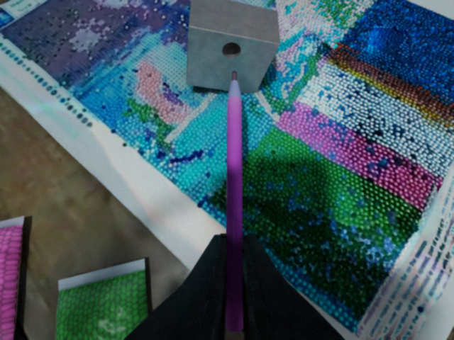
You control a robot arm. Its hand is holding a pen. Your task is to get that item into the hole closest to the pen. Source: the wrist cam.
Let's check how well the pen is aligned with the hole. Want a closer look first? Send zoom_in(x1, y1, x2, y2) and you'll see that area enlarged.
zoom_in(170, 10, 300, 140)
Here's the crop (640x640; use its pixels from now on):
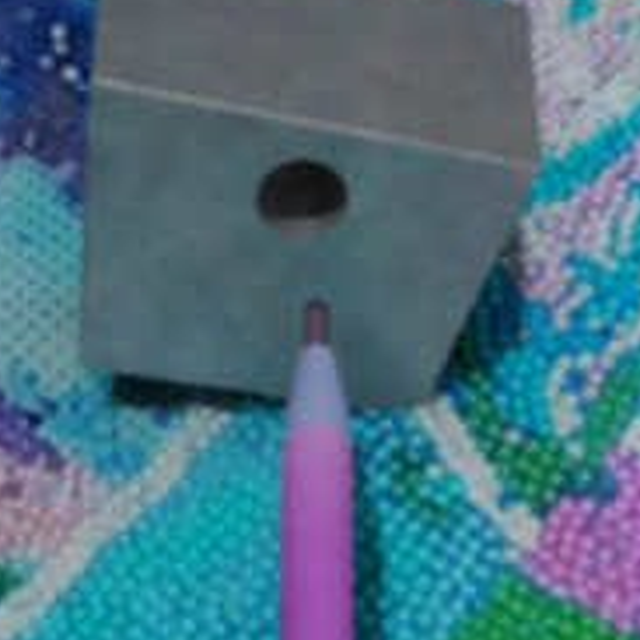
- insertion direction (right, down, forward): [0.01, -0.94, 0.33]
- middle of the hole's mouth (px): (302, 200)
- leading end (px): (316, 306)
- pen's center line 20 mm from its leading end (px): (316, 474)
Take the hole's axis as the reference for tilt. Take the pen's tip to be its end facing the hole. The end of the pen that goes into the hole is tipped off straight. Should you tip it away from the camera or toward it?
away
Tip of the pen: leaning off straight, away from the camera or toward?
Toward
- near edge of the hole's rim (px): (301, 159)
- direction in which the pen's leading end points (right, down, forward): [0.01, -0.97, 0.24]
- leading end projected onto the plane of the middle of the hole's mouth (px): (316, 198)
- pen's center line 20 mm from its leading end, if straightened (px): (316, 464)
